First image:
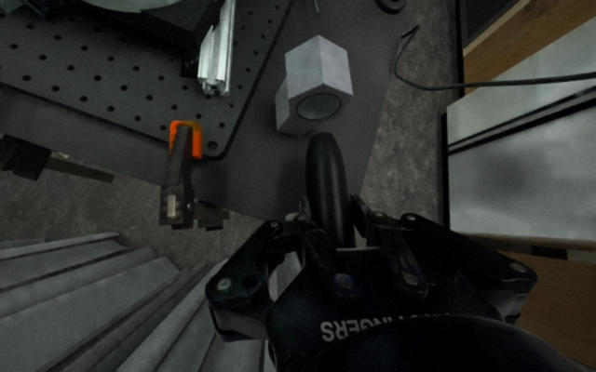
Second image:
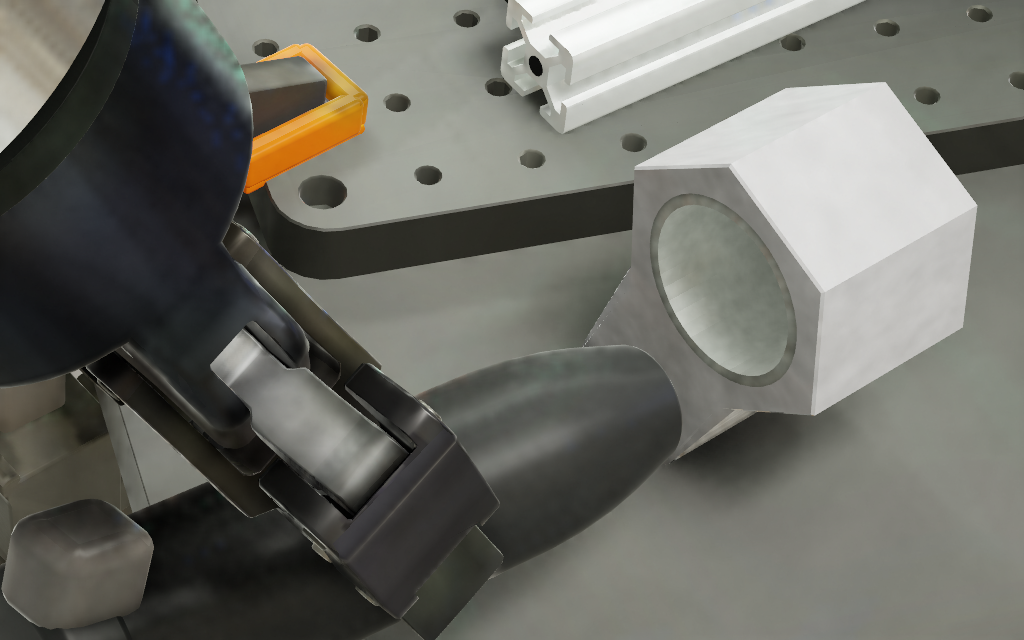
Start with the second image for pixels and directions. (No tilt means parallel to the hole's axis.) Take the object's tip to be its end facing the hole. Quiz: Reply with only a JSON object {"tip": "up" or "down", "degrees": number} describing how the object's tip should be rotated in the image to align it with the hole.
{"tip": "up", "degrees": 5}
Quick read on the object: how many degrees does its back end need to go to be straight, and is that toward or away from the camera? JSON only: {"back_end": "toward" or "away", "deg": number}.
{"back_end": "away", "deg": 4}
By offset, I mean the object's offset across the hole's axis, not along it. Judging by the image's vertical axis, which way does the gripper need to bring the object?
Up
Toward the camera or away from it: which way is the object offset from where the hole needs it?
Away
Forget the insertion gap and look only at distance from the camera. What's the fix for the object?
Move it toward the camera.
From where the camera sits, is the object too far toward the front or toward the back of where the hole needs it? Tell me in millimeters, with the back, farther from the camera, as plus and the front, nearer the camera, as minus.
+9.4 mm
